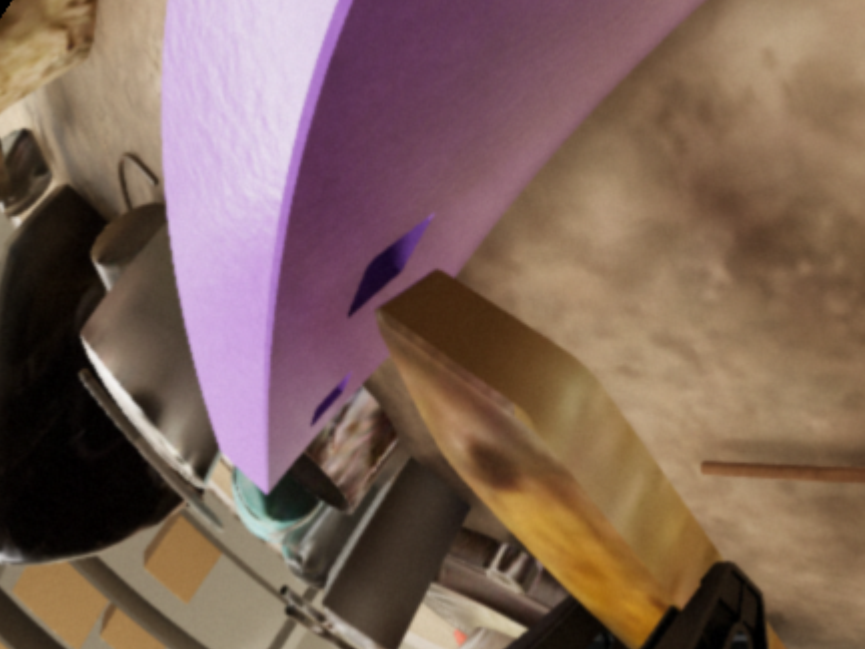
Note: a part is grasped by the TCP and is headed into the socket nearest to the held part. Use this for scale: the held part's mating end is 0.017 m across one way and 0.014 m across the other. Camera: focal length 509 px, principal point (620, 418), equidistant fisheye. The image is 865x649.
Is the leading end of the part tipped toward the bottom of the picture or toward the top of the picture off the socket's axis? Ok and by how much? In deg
Up, 9°
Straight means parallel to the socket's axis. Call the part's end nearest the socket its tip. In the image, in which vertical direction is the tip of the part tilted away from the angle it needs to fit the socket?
Up
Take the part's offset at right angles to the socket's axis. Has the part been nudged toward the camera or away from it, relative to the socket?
Toward it
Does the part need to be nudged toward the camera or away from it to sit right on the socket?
Away from it
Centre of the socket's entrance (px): (387, 267)
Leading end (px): (403, 289)
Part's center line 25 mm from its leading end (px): (501, 411)
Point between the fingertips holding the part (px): (673, 596)
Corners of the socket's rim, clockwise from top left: (368, 262), (435, 211), (401, 271), (345, 321)
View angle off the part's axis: 81°
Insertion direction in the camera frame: [-0.69, -0.65, -0.32]
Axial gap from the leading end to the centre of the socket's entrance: 5 mm
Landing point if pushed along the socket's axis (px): (380, 267)
